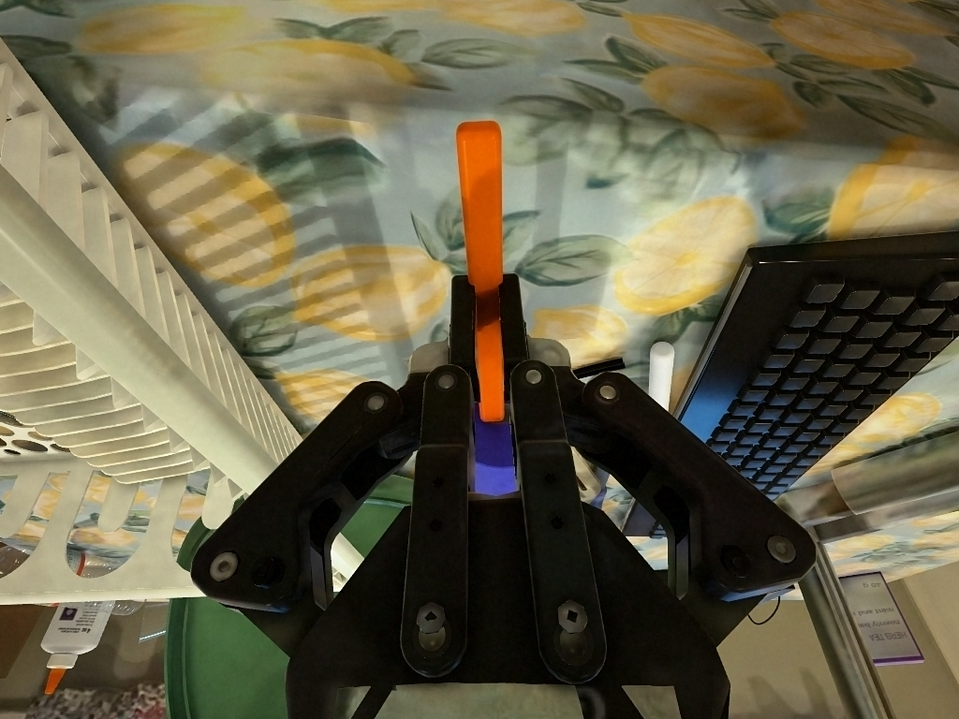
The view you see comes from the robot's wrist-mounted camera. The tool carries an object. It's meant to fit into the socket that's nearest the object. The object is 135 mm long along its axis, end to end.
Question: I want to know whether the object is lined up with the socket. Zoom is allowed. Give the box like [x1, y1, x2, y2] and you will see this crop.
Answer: [430, 370, 530, 470]
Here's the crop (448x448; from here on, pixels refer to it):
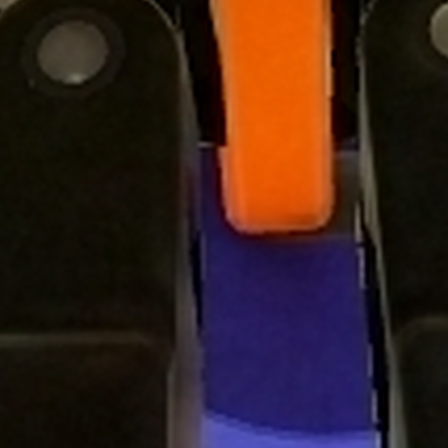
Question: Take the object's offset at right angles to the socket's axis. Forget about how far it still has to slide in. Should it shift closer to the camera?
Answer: No
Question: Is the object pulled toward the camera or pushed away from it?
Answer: pulled
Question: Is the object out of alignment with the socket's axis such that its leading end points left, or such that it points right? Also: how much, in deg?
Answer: 0°
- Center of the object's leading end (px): (278, 210)
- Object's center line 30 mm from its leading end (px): (270, 43)
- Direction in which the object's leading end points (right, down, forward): [0.05, 0.61, 0.79]
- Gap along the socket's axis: 1 mm
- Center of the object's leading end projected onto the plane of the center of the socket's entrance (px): (279, 213)
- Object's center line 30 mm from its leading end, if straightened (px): (270, 44)
